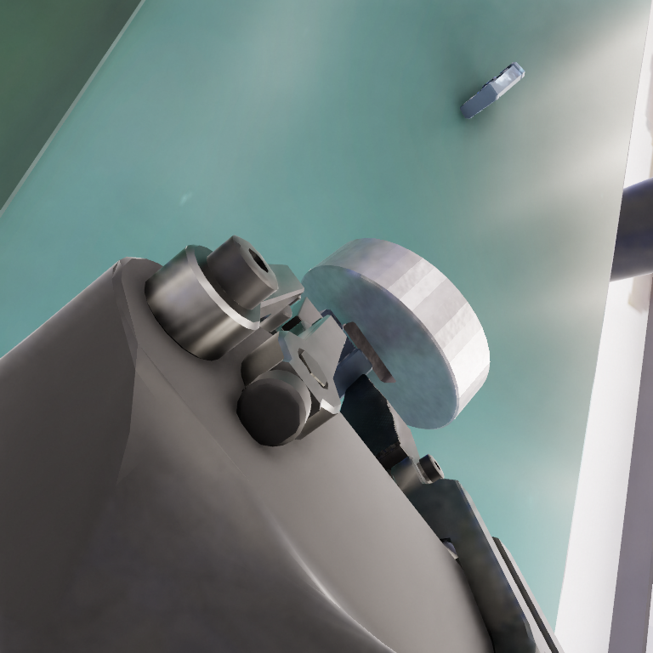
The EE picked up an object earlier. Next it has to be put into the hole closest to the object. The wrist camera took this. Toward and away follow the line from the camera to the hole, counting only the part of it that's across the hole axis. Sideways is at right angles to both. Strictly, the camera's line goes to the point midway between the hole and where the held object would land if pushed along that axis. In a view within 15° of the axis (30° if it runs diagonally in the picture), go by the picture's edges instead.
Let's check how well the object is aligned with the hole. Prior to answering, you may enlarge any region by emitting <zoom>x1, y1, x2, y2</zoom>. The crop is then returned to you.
<zoom>270, 240, 470, 440</zoom>
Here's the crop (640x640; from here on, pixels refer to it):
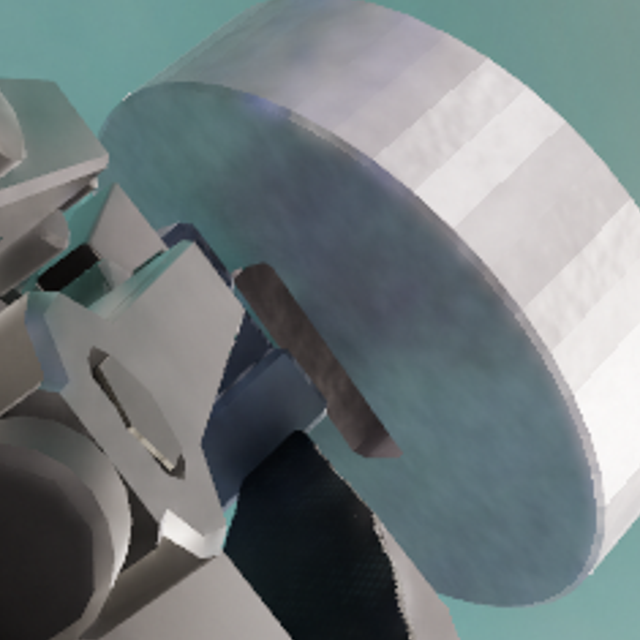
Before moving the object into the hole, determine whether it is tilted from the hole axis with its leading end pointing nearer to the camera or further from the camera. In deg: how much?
7° nearer
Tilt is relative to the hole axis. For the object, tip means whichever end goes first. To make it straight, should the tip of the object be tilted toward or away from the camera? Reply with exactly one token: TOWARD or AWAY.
AWAY
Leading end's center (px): (248, 315)
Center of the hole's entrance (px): (315, 363)
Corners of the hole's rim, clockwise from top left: (226, 272), (268, 260), (406, 457), (358, 458)
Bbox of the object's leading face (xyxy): [161, 215, 336, 409]
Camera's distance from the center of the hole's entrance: 17.1 cm
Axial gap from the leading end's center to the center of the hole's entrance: 4.0 mm
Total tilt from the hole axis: 7°
